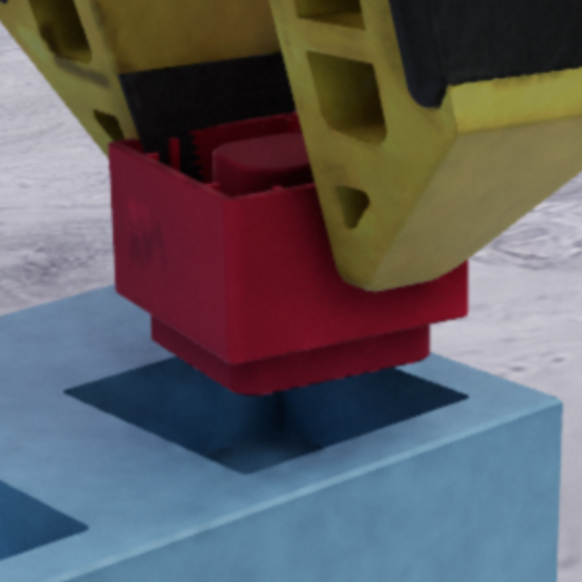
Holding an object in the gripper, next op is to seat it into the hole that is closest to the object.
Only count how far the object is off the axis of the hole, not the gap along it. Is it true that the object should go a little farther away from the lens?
No

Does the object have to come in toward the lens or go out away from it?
in

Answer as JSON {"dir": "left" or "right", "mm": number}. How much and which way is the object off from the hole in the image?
{"dir": "right", "mm": 3}

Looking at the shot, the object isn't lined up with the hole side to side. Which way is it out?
Right

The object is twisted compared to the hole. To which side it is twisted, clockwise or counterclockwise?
Clockwise

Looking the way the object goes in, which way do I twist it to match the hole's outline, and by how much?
Counterclockwise, 12.2°

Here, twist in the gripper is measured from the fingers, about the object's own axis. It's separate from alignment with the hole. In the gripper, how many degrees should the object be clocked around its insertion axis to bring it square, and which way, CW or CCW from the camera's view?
10.6° CCW

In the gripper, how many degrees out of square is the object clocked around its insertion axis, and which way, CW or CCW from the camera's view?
10.6° CW

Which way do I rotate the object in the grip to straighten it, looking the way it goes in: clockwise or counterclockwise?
counterclockwise
